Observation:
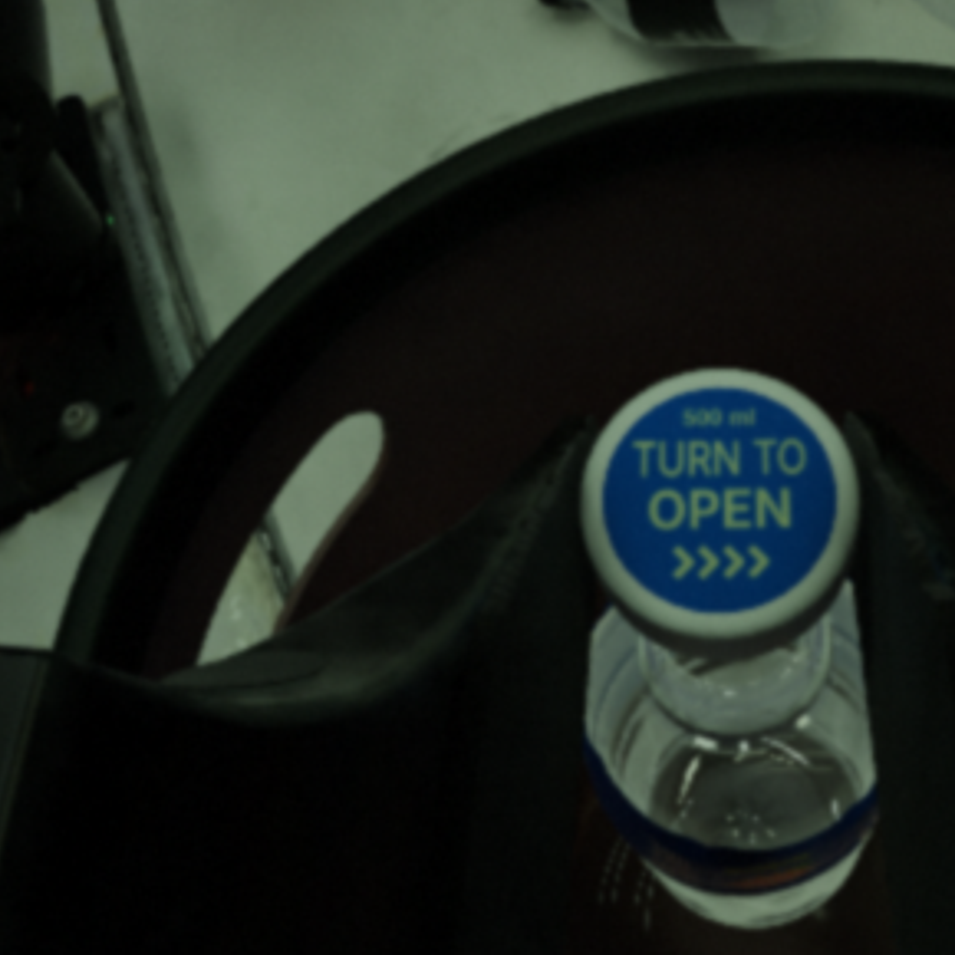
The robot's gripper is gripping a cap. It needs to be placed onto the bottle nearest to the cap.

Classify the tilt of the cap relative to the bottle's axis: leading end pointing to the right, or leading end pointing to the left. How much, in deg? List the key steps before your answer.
Leading end at (722, 530)
10 mm back along its center line: (720, 509)
If it were straight, that would be at (718, 494)
The difference has a component of 0.2 px to the right
At about 9.14 px/mm, that's 0.2 / 9.14 = 0.0 mm
Its top leans asin(0.0 / 10) = 0° that way
Final answer: 0°
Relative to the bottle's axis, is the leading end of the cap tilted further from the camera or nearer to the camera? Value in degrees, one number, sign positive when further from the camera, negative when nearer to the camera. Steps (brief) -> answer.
If it were straight, the cap would be seen about 23° from end-on
It's seen about 13° from end-on
Its top leans 23 - 13 = 10° nearer to the camera, so its leading end points further from the camera
Final answer: 10
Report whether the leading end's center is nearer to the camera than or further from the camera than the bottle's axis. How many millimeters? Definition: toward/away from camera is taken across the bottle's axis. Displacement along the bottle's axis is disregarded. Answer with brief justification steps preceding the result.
Leading end at (722, 530), bottle at (730, 612)
Gap along the axis ≈ 35.7 mm
Pushed straight on, it lands at (734, 626)
Its miss has a component of 15.1 px nearer to the camera
Scale that way ≈ 6.52 px/mm
Offset = 15.1 / 6.52 = 2.3 mm
Final answer: nearer, 2.3 mm
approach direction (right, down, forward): [0.08, 0.54, 0.84]
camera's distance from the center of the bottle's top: 17.8 cm
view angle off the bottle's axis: 19°
